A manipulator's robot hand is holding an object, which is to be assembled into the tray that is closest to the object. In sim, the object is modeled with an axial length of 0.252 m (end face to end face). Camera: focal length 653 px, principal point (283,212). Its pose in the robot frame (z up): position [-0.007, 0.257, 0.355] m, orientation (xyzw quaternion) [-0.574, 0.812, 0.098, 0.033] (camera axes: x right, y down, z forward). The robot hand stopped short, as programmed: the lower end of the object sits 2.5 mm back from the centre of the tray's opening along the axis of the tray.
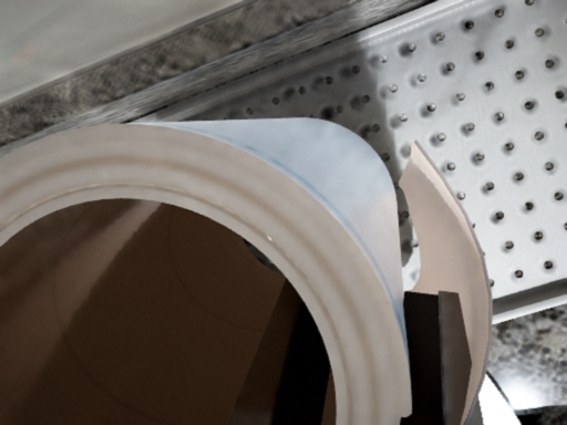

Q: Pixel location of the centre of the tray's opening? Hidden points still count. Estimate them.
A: (326,213)
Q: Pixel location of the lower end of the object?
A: (303,213)
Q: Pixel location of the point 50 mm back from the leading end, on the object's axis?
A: (289,228)
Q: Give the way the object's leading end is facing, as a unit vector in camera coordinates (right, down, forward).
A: [0.16, -0.14, 0.98]
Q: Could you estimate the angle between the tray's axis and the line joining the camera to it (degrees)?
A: 9°
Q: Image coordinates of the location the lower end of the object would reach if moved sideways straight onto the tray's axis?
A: (325,214)
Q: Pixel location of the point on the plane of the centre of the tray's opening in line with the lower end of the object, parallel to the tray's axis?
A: (303,213)
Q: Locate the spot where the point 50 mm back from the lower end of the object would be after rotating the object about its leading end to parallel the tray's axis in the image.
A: (289,226)
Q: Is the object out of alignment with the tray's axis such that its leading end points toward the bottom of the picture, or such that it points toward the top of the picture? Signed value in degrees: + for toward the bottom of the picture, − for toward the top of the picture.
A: -1
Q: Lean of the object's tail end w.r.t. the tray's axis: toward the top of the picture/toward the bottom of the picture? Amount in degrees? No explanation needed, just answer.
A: down, 1°
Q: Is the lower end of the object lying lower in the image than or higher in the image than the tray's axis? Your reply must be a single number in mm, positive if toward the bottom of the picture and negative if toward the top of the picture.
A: 0.0
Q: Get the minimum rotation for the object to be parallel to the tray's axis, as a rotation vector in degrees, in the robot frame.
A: [0, 1, 0]
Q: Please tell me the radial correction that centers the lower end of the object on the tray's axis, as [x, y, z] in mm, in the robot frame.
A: [-4.5, -12.1, 0.0]
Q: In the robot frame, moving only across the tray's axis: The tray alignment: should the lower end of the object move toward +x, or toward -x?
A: -x
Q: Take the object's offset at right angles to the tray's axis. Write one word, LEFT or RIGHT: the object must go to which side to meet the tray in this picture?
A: RIGHT
